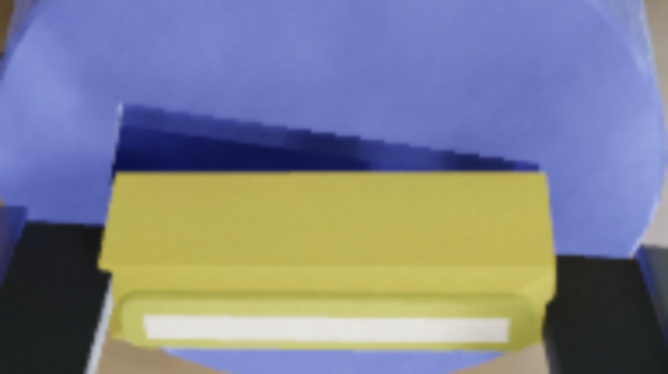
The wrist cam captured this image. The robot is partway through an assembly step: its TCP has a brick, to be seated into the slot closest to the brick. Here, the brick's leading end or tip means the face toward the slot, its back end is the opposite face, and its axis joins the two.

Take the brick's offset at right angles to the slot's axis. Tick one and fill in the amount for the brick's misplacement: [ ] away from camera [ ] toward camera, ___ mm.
Toward camera, 2.2 mm
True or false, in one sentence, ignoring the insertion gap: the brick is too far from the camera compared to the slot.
False, it is not too far from the camera.
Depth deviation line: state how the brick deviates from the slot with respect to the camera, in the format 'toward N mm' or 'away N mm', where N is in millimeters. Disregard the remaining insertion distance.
toward 2.2 mm
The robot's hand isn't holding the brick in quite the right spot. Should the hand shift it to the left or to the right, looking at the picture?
It should shift it to the left.
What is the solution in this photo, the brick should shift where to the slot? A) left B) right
A
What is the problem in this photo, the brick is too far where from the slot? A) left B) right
B
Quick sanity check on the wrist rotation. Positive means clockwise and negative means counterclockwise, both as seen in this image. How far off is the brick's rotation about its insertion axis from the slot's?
-12°
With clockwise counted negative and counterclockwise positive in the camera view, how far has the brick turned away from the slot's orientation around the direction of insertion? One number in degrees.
+12°
